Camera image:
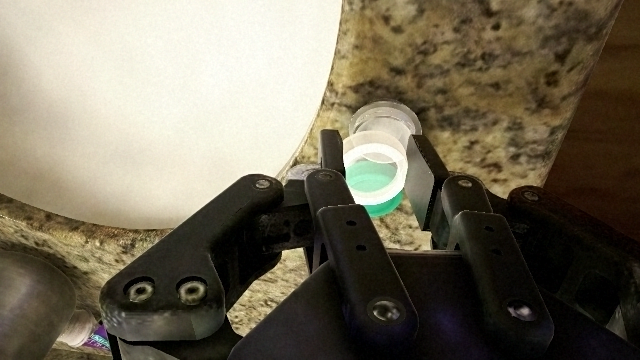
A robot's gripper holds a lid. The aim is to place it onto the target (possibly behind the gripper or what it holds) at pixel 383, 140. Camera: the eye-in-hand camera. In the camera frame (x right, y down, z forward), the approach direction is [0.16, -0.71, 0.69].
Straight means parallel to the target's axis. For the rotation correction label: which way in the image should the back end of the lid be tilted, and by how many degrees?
Left, 11°
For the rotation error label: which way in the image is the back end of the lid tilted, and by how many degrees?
Right, 11°
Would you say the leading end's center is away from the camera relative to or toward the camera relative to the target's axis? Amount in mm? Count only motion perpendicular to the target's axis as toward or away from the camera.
Away, 1 mm
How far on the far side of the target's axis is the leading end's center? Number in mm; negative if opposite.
1
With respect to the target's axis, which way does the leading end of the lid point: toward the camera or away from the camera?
Away
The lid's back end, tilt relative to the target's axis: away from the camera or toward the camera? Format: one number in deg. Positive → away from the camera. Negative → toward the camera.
-11
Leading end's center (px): (368, 164)
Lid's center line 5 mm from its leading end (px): (369, 170)
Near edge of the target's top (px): (386, 115)
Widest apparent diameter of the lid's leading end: 77 px
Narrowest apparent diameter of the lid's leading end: 64 px
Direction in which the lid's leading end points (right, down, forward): [-0.03, -0.57, 0.82]
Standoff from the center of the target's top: 14 mm
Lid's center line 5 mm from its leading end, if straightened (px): (367, 172)
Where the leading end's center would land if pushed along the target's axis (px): (371, 142)
